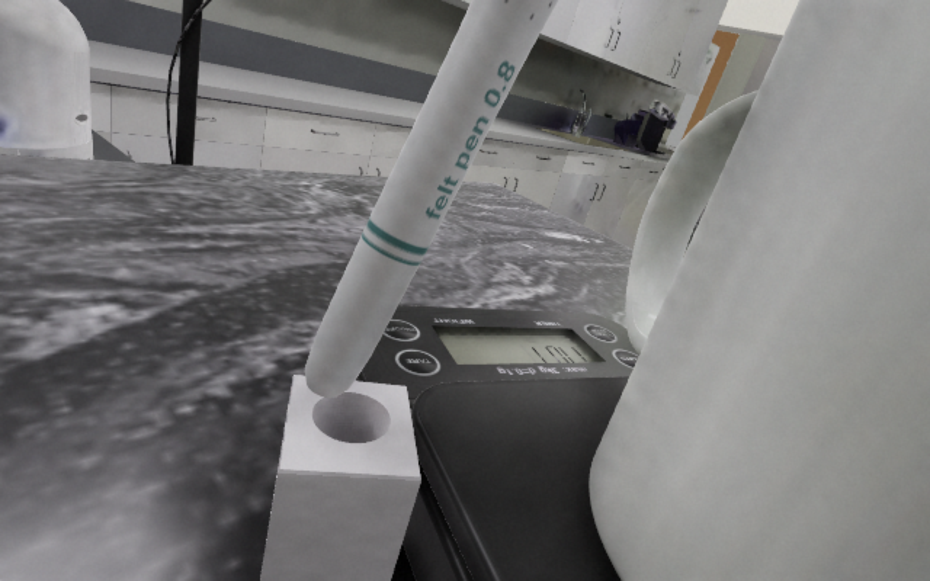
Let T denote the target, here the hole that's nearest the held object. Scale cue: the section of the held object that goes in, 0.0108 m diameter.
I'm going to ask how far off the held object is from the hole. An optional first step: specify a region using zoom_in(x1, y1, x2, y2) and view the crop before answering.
zoom_in(230, 240, 510, 520)
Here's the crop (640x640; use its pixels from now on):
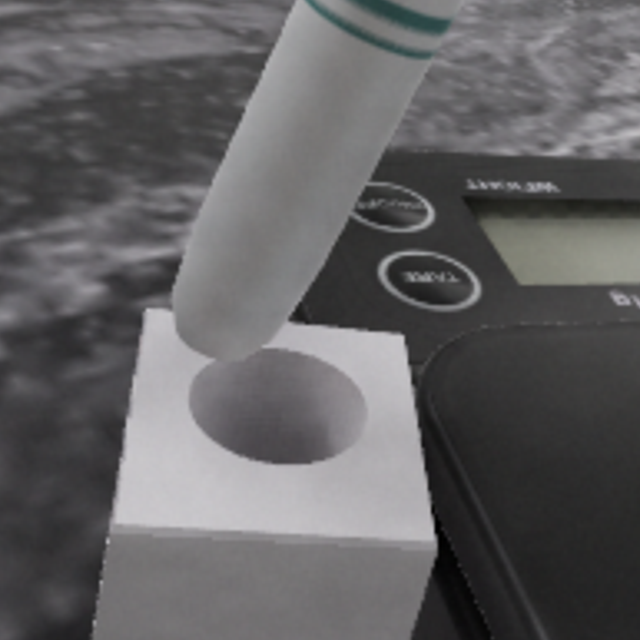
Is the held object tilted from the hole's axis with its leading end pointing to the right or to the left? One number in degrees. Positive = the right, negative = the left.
-13
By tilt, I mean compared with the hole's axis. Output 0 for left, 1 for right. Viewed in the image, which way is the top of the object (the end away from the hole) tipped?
1
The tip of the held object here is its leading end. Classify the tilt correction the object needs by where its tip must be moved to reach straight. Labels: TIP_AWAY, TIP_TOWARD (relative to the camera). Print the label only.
TIP_AWAY
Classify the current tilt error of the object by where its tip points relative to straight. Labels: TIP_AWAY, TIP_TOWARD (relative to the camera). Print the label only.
TIP_TOWARD
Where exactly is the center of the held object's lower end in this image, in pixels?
[210, 343]
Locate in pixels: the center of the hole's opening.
[279, 403]
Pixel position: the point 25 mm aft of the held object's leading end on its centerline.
[342, 76]
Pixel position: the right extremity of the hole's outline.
[368, 416]
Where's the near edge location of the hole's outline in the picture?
[270, 463]
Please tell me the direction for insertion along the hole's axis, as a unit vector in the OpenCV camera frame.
[-0.26, 0.88, 0.39]
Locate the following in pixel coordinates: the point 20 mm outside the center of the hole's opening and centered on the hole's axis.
[326, 196]
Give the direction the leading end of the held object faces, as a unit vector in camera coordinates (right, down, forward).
[-0.47, 0.85, 0.26]
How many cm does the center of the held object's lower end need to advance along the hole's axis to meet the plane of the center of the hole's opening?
0.53 cm
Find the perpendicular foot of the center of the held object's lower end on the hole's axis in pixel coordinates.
[291, 352]
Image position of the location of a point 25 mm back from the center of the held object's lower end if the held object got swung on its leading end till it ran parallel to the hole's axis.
[263, 61]
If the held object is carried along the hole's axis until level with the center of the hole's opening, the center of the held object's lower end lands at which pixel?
[200, 395]
